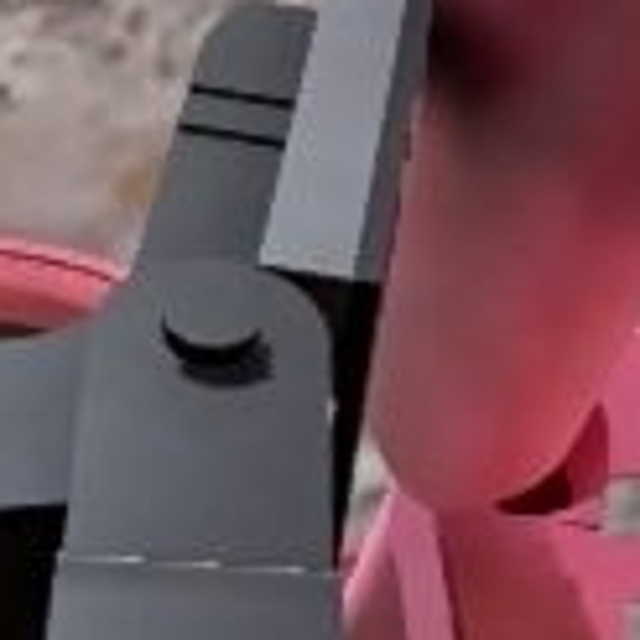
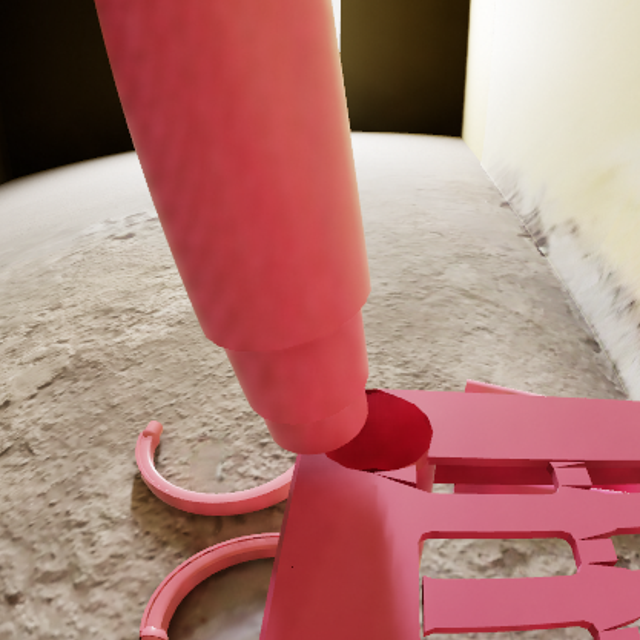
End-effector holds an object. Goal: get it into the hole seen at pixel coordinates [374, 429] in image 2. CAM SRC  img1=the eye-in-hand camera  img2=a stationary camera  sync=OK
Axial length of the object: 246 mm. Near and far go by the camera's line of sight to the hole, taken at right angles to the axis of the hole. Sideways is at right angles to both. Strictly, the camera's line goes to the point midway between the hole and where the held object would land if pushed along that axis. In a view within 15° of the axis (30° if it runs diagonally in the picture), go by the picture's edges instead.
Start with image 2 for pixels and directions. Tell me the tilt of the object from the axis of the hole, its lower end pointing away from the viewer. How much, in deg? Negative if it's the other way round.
7
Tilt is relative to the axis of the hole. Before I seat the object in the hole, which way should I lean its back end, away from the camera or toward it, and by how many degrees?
Away from the camera, by 7 degrees.
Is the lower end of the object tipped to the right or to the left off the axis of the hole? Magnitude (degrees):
Right, 8°
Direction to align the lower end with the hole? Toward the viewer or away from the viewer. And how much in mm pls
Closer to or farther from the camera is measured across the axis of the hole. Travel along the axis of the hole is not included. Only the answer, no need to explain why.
0 mm
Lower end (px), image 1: [455, 439]
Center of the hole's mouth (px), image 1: [526, 434]
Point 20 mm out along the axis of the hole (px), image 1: [561, 373]
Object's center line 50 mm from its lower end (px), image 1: [493, 332]
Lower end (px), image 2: [317, 414]
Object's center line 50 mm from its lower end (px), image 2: [239, 118]
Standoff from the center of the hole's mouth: 4 mm
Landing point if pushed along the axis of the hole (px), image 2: [318, 432]
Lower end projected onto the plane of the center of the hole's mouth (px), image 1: [449, 452]
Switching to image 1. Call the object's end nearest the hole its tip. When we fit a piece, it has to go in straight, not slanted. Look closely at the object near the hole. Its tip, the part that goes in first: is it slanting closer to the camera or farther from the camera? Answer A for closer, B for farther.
B
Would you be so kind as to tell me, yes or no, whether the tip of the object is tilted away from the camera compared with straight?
Yes
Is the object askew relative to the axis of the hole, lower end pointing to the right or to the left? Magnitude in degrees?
Right, 1°
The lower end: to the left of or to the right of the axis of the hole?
Left
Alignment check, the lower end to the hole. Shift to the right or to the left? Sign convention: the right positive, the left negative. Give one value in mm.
7
